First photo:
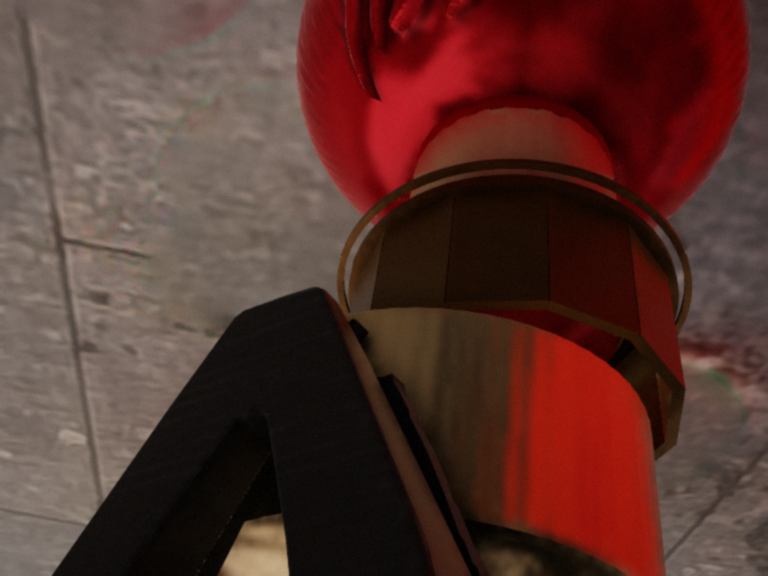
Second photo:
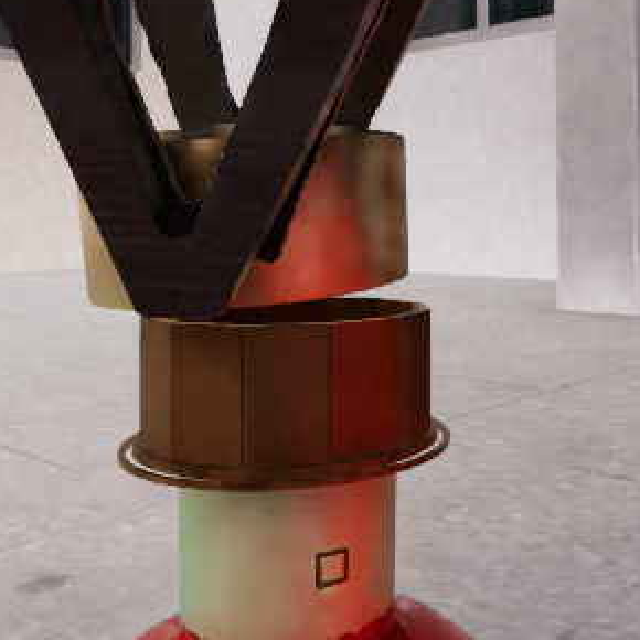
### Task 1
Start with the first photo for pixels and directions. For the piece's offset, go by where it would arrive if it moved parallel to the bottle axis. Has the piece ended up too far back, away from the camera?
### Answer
No

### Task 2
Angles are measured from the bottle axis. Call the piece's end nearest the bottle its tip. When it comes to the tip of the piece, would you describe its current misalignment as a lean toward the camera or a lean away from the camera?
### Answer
Toward

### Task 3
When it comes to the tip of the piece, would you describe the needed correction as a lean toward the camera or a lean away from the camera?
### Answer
Away

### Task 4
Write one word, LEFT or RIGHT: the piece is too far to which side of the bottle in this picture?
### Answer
LEFT

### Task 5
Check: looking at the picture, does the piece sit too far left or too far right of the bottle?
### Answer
Too far left

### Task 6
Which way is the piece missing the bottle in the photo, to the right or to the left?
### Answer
It's missing it to the left.
